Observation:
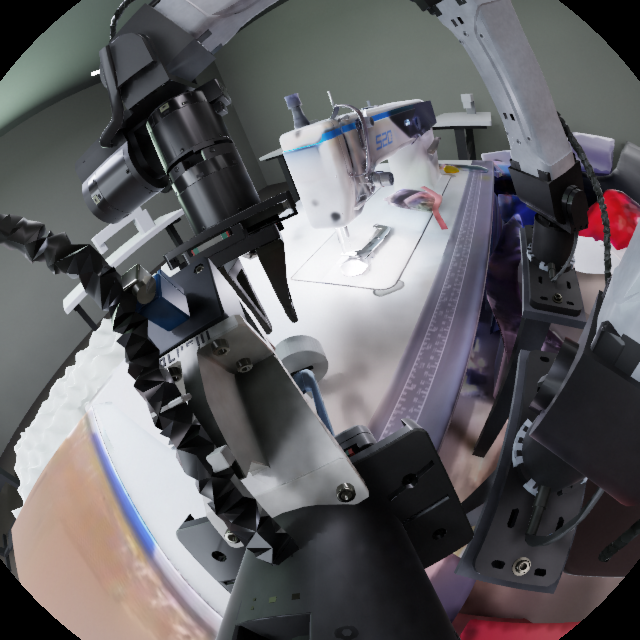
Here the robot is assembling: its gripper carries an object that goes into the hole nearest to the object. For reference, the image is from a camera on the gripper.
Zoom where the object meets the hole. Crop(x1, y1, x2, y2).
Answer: crop(240, 310, 340, 410)
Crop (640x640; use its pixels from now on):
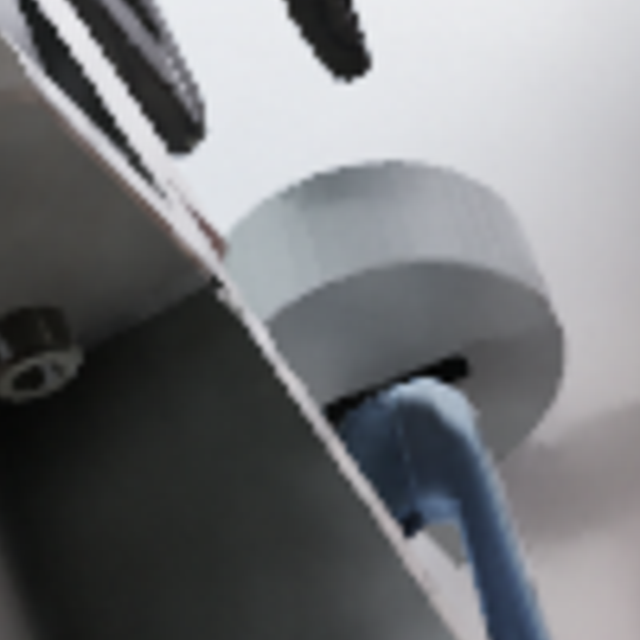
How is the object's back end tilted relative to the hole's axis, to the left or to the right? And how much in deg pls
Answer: 0 degrees
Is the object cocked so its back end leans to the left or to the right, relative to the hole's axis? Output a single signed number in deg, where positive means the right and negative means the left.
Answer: 0
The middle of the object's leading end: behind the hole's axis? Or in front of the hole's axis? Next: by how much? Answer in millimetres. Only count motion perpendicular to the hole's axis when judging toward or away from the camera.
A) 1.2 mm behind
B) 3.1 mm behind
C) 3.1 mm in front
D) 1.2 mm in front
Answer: C
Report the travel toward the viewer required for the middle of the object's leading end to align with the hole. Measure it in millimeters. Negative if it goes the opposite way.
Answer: -3.1
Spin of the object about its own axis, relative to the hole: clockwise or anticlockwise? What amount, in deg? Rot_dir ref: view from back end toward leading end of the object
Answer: 5 degrees anticlockwise
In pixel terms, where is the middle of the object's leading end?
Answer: (391, 398)
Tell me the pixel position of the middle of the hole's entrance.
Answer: (394, 391)
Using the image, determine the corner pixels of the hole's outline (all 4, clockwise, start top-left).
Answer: (314, 408), (461, 352), (473, 375), (328, 430)
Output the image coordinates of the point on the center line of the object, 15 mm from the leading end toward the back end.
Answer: (414, 482)
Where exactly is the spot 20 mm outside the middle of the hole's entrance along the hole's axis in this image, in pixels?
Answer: (424, 502)
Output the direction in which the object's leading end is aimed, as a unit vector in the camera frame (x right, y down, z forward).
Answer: [-0.24, -0.59, 0.77]
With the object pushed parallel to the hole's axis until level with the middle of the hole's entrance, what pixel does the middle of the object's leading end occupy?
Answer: (386, 378)
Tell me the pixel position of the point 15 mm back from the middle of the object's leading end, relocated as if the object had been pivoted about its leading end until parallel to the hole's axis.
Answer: (414, 482)
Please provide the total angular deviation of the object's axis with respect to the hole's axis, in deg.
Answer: 0
